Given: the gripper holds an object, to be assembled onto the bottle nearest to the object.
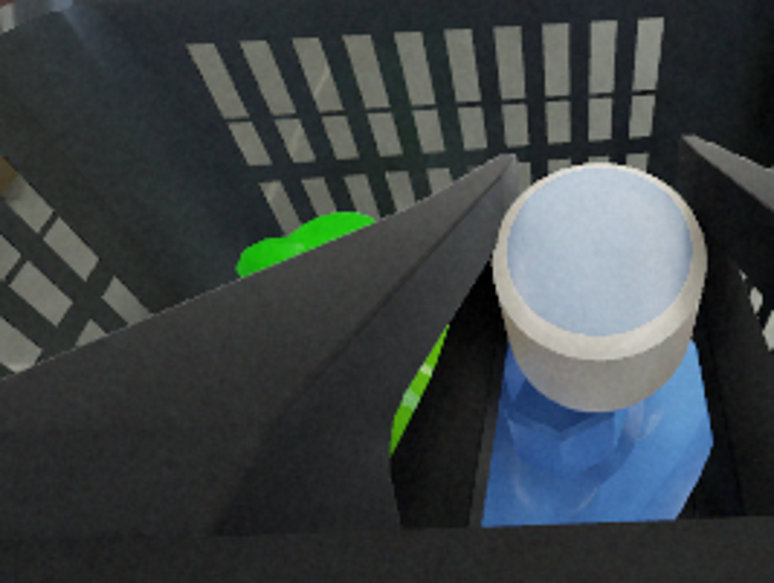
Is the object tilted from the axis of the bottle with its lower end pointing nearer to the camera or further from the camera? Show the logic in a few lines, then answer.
Lower end at [600, 312]
20 mm back along its center line: [599, 248]
If it were straight, that would be at [599, 241]
The difference has a component of 7.3 px nearer to the camera
At about 6.24 px/mm, that's 7.3 / 6.24 = 1.2 mm
Its rear end leans asin(1.2 / 20) = 3° that way, so its lower end points further from the camera
So: further
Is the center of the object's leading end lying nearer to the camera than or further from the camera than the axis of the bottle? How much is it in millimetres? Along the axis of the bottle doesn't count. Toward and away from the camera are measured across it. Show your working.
Lower end at [600, 312], bottle at [563, 363]
Gap along the axis ≈ 13.9 mm
Pushed straight on, it lands at [600, 352]
Its miss has a component of 7.4 px further from the camera
Scale that way ≈ 5.79 px/mm
Offset = 7.4 / 5.79 = 1.3 mm
So: 1.3 mm further
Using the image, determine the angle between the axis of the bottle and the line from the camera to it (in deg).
24
